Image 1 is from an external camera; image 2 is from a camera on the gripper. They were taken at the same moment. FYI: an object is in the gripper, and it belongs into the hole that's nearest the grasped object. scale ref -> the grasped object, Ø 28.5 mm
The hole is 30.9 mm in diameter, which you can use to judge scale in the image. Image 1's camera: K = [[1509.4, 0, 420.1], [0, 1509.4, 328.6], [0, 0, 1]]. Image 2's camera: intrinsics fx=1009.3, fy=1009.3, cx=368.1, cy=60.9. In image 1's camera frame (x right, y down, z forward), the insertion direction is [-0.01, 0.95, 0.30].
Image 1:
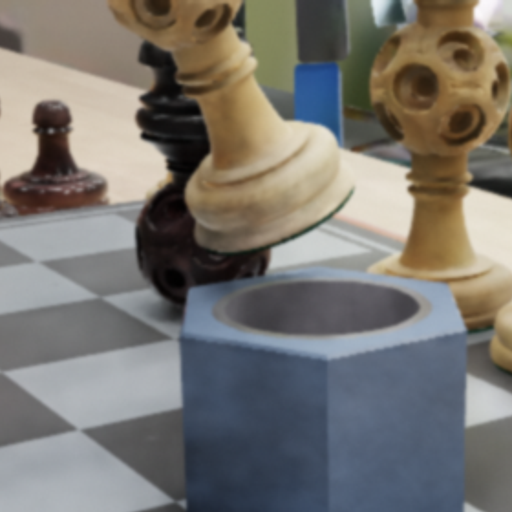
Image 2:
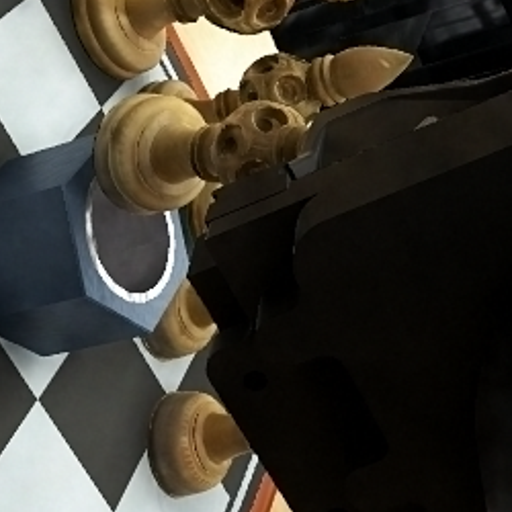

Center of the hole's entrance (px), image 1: [321, 306]
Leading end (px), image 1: [277, 209]
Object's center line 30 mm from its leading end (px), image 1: [207, 47]
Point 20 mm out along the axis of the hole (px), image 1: [320, 183]
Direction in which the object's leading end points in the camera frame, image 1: [0.32, 0.81, 0.49]
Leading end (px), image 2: [143, 153]
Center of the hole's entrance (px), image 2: [132, 229]
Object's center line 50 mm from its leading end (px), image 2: [291, 148]
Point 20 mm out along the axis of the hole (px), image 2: [201, 211]
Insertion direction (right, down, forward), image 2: [-0.90, 0.27, 0.34]
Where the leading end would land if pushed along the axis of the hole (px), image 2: [101, 166]
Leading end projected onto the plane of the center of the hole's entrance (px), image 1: [278, 280]
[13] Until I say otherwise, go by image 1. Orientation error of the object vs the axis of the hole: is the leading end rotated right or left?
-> Right
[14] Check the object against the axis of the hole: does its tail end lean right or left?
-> Left
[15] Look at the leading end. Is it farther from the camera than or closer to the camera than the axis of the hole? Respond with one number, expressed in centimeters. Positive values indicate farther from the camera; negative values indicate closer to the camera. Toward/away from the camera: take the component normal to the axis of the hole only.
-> 1.60
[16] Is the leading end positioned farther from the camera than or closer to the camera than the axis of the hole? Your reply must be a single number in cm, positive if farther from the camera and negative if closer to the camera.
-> 1.60
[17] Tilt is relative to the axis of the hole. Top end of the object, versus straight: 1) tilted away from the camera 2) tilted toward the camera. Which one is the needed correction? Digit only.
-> 1
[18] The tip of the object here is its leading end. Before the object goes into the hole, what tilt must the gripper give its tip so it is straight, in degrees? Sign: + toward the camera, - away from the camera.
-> +12°
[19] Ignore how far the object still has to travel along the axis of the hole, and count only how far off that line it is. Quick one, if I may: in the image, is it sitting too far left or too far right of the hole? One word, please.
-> left
